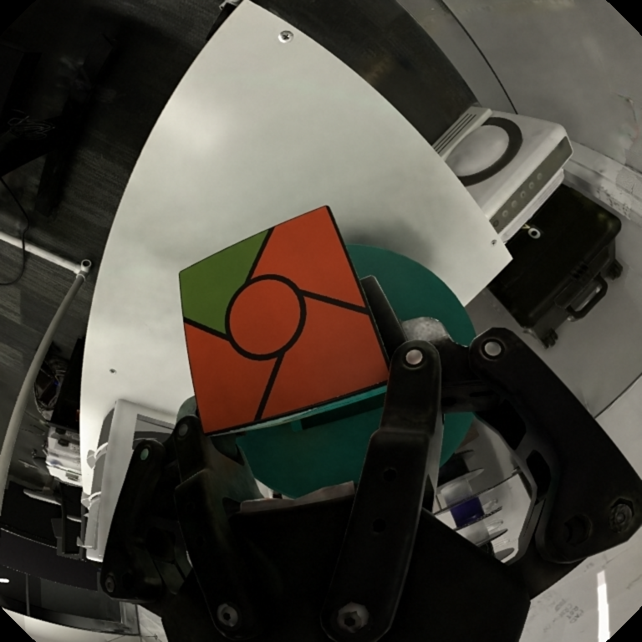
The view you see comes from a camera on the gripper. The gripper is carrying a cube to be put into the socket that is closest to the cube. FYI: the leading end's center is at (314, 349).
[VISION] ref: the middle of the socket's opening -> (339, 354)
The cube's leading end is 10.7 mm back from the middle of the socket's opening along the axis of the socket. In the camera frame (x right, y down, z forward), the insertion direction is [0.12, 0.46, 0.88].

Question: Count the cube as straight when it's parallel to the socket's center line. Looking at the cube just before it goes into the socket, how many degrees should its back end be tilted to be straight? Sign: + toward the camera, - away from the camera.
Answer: -10°

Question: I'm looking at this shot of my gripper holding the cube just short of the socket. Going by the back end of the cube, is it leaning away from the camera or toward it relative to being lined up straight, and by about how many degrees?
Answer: Toward the camera, 10°

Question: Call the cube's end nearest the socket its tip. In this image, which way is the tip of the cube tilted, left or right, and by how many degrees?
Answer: Right, 9 degrees

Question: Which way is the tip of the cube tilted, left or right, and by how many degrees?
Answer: Right, 9 degrees

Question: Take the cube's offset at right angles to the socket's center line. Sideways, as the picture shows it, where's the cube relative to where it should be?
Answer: Too far left

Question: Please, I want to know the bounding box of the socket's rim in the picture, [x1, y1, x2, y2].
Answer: [269, 288, 420, 432]

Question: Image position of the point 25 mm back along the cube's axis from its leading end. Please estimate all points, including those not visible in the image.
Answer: (298, 339)

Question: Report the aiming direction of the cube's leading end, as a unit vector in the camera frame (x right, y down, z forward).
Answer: [0.23, 0.26, 0.94]

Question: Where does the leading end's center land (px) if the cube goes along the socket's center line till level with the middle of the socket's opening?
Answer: (317, 357)
